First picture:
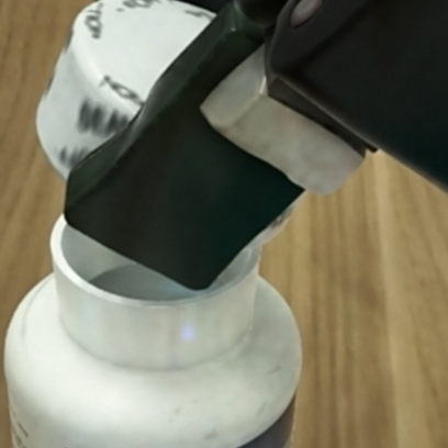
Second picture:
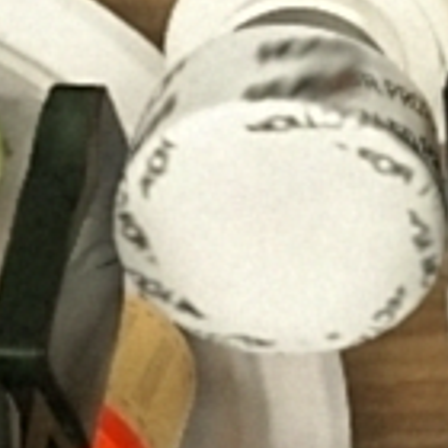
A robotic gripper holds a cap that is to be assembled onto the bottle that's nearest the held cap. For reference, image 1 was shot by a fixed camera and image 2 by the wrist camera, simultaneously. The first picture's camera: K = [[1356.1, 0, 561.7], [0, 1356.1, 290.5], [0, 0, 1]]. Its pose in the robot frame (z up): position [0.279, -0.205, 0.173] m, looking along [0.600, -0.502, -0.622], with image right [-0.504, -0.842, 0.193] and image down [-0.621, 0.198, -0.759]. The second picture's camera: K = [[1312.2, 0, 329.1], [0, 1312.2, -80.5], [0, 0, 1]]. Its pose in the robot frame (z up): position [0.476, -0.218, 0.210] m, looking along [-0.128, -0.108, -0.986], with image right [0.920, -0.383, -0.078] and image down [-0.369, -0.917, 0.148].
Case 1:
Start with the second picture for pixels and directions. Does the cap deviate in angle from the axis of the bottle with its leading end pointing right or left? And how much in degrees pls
Left, 8.7°
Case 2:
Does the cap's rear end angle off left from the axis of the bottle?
No
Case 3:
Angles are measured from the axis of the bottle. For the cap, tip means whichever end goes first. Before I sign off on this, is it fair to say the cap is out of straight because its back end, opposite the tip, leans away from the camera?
Yes
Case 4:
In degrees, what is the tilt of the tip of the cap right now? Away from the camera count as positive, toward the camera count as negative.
-19.5°
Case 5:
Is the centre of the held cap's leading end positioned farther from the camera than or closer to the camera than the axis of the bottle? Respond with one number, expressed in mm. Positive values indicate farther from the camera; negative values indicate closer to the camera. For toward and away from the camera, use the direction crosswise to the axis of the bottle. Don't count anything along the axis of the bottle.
1
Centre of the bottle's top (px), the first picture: (158, 240)
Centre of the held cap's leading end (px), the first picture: (163, 169)
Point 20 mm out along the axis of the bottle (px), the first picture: (159, 131)
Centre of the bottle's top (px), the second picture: (299, 107)
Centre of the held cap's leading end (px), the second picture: (288, 142)
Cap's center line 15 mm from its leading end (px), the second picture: (280, 224)
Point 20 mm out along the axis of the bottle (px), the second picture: (282, 154)
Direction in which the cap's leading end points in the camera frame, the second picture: [0.03, -0.50, 0.87]
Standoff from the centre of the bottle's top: 13 mm
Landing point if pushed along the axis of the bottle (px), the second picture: (299, 111)
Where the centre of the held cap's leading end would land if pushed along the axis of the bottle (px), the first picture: (162, 240)
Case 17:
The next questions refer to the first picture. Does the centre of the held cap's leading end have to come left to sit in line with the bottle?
Yes
